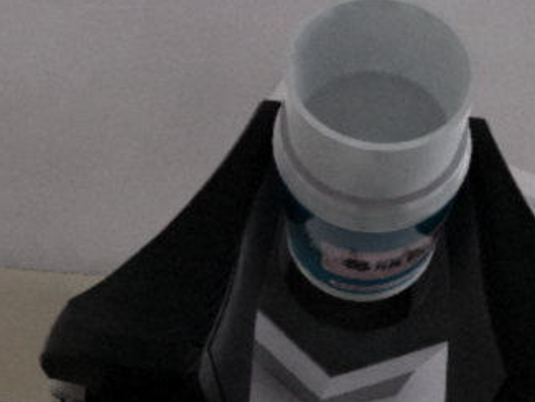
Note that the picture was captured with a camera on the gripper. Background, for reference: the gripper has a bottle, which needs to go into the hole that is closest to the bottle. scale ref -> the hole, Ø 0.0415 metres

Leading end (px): [361, 232]
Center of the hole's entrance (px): [358, 253]
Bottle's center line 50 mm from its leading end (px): [374, 127]
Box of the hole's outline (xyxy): [279, 182, 436, 331]
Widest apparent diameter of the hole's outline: 159 px
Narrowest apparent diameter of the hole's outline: 148 px
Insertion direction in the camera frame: [-0.11, 0.52, 0.85]
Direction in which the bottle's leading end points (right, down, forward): [-0.05, 0.54, 0.84]
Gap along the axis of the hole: 9 mm
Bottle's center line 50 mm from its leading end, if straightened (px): [389, 133]
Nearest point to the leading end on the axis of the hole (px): [362, 242]
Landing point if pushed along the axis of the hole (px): [357, 245]
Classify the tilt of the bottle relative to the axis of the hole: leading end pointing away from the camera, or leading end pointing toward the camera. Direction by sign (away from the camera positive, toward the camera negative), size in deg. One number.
-0.5
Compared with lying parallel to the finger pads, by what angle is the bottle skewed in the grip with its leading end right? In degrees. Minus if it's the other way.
0.1
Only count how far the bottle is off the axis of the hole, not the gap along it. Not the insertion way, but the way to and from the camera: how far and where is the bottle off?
2 mm too far from the camera
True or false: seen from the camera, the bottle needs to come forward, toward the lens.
True
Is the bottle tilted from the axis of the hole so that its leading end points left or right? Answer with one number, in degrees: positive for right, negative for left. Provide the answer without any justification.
3.4
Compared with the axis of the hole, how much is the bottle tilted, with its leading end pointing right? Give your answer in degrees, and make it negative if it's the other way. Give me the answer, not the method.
3.4
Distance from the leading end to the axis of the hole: 2 mm
